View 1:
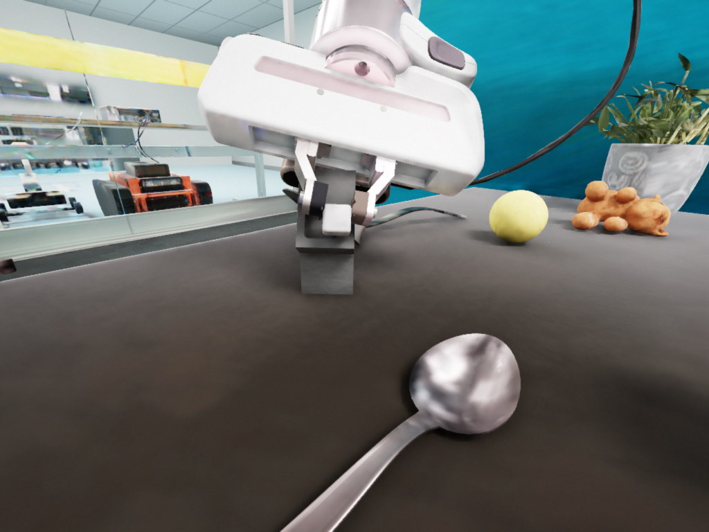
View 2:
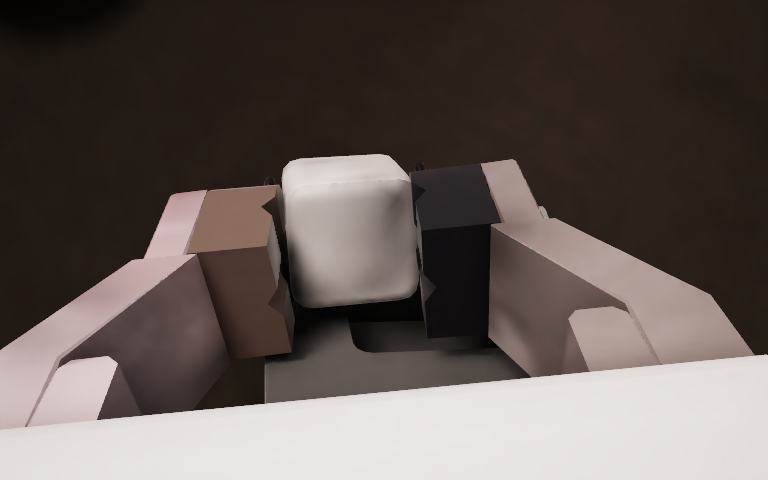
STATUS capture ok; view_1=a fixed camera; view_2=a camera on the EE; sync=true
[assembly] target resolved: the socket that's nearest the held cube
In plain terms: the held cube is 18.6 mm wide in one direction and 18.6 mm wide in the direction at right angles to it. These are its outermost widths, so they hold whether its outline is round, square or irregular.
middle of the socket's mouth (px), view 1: [321, 222]
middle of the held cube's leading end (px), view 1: [336, 222]
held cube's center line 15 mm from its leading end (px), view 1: [336, 218]
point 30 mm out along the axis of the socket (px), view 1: [316, 207]
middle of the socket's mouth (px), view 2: [418, 306]
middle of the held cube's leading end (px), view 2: [350, 283]
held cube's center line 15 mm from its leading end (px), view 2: [346, 190]
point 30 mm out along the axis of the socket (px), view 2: [440, 123]
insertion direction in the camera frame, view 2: [-0.08, 0.90, 0.43]
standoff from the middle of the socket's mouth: 3.8 mm
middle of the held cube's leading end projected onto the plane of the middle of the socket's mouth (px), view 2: [349, 303]
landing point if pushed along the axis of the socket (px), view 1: [336, 224]
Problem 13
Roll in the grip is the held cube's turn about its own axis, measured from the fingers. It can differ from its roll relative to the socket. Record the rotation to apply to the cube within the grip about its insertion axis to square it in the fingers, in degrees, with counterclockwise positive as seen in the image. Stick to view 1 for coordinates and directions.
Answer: -8°
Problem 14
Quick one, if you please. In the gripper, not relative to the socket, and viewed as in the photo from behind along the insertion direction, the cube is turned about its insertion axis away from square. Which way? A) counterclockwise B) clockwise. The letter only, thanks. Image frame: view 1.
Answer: A
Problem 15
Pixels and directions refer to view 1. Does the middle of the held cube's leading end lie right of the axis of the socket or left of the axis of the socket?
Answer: right
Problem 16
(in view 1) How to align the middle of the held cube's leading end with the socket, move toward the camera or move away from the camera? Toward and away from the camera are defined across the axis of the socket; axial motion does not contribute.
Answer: away
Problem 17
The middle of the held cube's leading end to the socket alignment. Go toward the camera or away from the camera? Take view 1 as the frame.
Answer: away
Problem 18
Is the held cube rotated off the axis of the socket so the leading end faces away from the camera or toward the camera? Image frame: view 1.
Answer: away
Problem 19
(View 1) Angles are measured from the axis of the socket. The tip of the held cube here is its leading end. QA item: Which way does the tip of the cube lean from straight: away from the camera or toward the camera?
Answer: The tip leans 8° away from the camera.
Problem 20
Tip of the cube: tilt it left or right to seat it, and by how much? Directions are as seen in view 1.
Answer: Right by 3°
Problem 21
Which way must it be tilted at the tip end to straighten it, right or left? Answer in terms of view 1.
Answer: right
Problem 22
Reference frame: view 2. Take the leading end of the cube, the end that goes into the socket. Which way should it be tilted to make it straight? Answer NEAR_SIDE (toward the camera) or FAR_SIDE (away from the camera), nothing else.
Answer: FAR_SIDE
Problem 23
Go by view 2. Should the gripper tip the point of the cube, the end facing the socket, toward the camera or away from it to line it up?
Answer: Away from it
